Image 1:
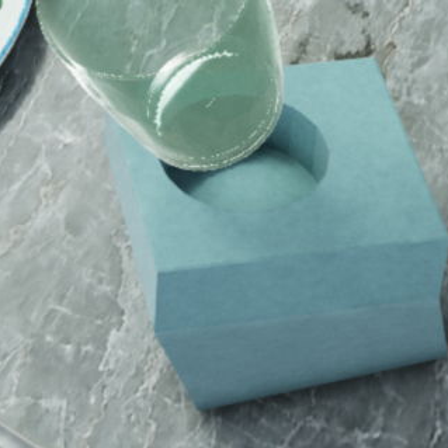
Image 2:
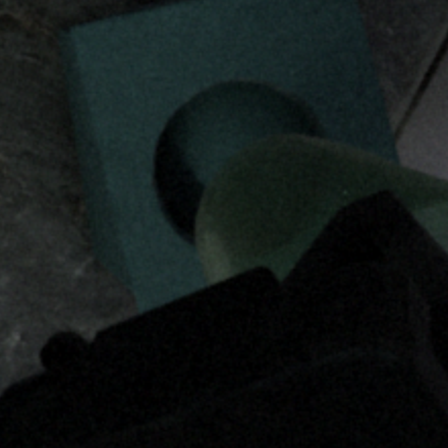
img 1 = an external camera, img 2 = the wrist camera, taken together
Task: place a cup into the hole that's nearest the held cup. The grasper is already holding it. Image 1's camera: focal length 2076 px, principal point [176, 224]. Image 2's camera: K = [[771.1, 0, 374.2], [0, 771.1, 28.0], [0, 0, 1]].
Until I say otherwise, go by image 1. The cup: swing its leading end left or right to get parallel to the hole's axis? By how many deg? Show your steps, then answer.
Leading end at [210, 105]
50 mm back along its center line: [176, 40]
If it were straight, that would be at [217, 5]
The difference has a component of 38.2 px left
At about 2.66 px/mm, that's 38.2 / 2.66 = 14.4 mm
Its tail end leans asin(14.4 / 50) = 17° that way, so its leading end points right
=> 17° left

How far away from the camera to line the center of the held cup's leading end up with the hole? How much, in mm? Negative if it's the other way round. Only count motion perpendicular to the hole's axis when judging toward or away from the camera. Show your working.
Leading end at [210, 105], hole at [243, 151]
Gap along the axis ≈ 31.2 mm
Pushed straight in, it lands at [206, 163]
Its miss has a component of 14.5 px closer to the camera
Scale that way ≈ 1.66 px/mm
Offset = 14.5 / 1.66 = 8.7 mm
=> 8.7

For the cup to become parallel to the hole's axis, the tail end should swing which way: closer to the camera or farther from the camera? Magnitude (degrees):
20° farther
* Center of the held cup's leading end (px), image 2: [274, 212]
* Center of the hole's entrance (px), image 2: [244, 167]
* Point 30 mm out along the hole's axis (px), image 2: [250, 172]
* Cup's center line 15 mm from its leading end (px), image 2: [293, 229]
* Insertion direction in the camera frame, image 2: [-0.23, 0.12, 0.97]
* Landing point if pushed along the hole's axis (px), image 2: [266, 203]
